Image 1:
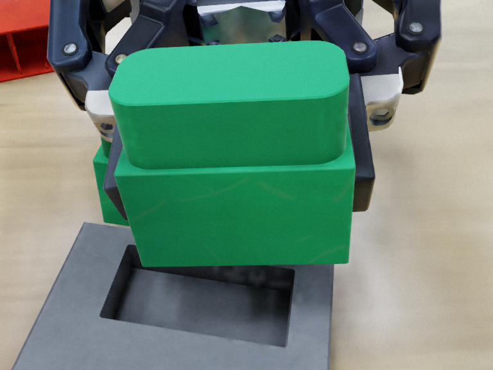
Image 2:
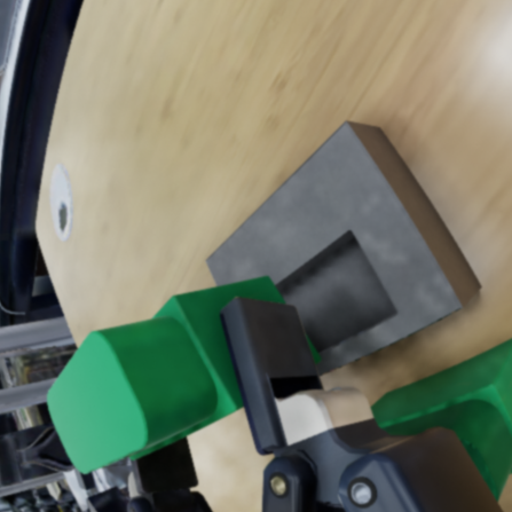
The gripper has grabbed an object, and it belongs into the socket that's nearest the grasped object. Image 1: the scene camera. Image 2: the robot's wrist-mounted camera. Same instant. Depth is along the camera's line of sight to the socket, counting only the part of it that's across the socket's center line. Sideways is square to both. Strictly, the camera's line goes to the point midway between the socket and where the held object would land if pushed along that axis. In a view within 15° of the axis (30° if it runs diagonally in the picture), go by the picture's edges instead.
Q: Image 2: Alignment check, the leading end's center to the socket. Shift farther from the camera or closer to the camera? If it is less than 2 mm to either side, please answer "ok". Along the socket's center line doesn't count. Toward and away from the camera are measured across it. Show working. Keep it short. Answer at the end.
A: Image 2: leading end at (235,360), socket at (311,310)
Image 1: leading end at (245,228), socket at (201,292)
Let g be the gap along the axis, d the offset away from image 2's camera, and s the offset downward in image 2
s ≈ 5.9 mm
In image 2 it looks 30.9 mm out along the axis: 0.66 g + 0.75 d - 0.02 s = 30.9
In image 1 it looks 14.3 mm across the axis (right is positive): 0.96 d + 0.28 s = 14.3
Solving: g = 32.0 mm, d = 13.2 mm
Answer: Closer
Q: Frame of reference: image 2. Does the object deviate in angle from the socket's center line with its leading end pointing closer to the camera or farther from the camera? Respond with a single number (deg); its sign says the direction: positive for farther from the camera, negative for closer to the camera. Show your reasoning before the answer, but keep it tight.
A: Leading end at (235,360)
50 mm back along its center line: (110,407)
If it were straight, that would be at (102,408)
The difference has a component of 6.8 px closer to the camera
At about 1.01 px/mm, that's 6.8 / 1.01 = 6.7 mm
Its back end leans asin(6.7 / 50) = 8° that way, so its leading end points farther from the camera
Answer: 8
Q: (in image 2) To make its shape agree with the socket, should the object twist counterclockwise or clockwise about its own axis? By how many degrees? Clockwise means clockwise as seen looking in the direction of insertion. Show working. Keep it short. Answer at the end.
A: Across its leading end, its midline runs from (213,322) to (258,398)
Matched to the socket, that would run from (216,320) to (255,399)
So it's rolled about 6° counterclockwise
Answer: 6° clockwise
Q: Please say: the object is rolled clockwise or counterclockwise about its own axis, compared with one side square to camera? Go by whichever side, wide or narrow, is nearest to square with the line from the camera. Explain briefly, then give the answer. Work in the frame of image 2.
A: Across its leading end, its midline runs from (213,322) to (258,398)
Square to the camera, that would run from (217,319) to (253,400)
So it's rolled about 9° counterclockwise
Answer: Counterclockwise
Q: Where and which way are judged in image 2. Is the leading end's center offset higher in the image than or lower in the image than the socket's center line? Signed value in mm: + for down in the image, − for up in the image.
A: 5.9
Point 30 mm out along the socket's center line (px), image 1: (201,237)
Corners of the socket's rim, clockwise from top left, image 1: (127,244), (295,269), (286,347), (98,317)
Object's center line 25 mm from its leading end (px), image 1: (239,169)
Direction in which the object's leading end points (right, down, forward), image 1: [0.08, 0.74, 0.67]
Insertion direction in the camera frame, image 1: [-0.06, 0.72, 0.69]
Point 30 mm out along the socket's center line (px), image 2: (255,333)
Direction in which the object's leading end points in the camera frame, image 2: [0.63, 0.01, 0.78]
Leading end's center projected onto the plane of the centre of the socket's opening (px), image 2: (295,334)
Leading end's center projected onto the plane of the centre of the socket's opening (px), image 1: (241,287)
